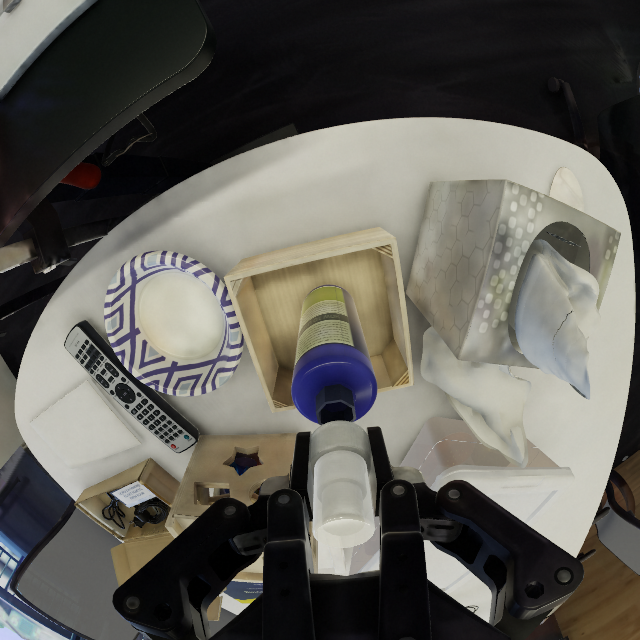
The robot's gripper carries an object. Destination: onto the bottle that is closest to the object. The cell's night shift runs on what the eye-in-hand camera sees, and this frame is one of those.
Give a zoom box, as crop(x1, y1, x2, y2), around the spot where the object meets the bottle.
crop(180, 310, 420, 550)
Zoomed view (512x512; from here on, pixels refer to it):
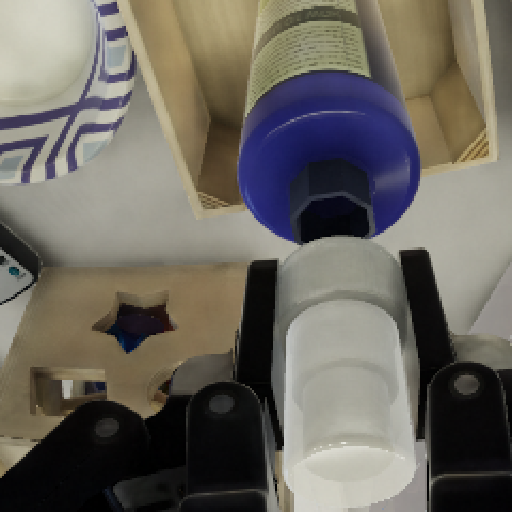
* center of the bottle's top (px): [333, 225]
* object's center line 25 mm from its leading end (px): [344, 367]
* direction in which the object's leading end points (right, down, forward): [0.01, -0.32, 0.95]
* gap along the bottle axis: 2.43 cm
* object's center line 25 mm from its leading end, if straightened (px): [345, 373]
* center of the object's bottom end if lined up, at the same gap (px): [338, 294]
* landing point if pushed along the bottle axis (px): [334, 216]
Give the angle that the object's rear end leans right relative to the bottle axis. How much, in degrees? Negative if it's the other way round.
-1
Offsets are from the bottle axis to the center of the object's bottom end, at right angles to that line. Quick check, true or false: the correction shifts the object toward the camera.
False
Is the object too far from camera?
No
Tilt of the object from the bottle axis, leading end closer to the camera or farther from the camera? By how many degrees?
4 degrees farther
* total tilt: 4 degrees
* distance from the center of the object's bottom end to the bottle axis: 0.30 cm
